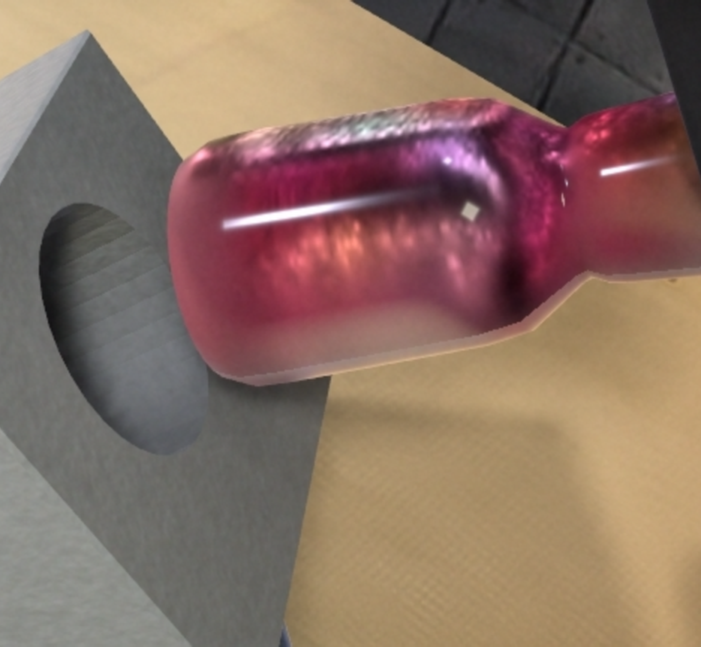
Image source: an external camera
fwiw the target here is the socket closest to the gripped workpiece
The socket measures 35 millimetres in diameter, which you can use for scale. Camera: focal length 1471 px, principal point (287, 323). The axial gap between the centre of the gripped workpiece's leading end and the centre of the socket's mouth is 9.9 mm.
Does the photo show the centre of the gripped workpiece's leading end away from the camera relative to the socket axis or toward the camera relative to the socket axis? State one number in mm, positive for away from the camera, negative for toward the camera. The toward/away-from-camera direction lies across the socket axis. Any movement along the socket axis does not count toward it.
9.6
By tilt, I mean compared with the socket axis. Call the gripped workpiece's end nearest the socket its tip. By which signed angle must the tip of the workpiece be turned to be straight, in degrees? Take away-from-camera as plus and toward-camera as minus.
+3°
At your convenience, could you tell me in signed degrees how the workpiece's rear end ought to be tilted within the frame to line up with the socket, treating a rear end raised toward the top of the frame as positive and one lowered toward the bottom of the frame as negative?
+14°
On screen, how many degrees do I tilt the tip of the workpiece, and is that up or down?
14°, down
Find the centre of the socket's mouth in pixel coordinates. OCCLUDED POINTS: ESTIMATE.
(129, 327)
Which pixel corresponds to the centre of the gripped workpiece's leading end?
(212, 267)
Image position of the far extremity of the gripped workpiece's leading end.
(250, 248)
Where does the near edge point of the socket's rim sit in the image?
(62, 359)
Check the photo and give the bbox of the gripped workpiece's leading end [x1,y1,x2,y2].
[161, 152, 256, 381]
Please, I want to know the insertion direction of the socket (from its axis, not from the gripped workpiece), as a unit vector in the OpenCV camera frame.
[-0.83, 0.37, 0.41]
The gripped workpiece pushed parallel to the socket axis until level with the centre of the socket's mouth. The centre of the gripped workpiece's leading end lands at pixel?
(153, 295)
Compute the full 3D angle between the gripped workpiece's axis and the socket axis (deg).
15
